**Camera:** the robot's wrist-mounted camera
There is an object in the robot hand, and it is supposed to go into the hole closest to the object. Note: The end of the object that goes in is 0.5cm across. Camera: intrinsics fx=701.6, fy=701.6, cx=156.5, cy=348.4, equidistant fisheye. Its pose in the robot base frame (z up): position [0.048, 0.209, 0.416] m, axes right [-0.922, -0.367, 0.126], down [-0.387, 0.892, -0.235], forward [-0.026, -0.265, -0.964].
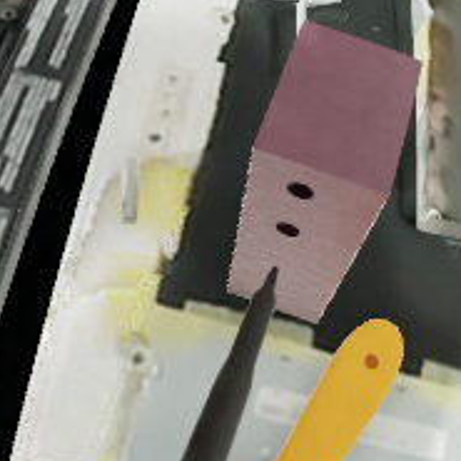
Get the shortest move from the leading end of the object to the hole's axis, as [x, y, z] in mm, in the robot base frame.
[-0.2, 0.0, -4.0]
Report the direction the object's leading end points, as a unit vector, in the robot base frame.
[-0.01, -1.00, -0.07]
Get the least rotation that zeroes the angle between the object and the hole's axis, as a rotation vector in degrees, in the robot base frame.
[-4, 0, 1]
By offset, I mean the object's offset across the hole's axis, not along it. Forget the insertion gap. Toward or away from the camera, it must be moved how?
Away from the camera
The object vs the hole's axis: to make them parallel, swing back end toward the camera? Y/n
no
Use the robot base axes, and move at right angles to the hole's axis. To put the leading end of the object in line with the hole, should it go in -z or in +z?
-z
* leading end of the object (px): [275, 268]
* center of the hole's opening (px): [300, 191]
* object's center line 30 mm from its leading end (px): [222, 414]
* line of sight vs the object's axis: 61 deg
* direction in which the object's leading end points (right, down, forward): [0.36, -0.87, 0.34]
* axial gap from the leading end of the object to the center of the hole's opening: 20 mm
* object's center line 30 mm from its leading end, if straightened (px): [220, 416]
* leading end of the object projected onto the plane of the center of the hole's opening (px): [305, 181]
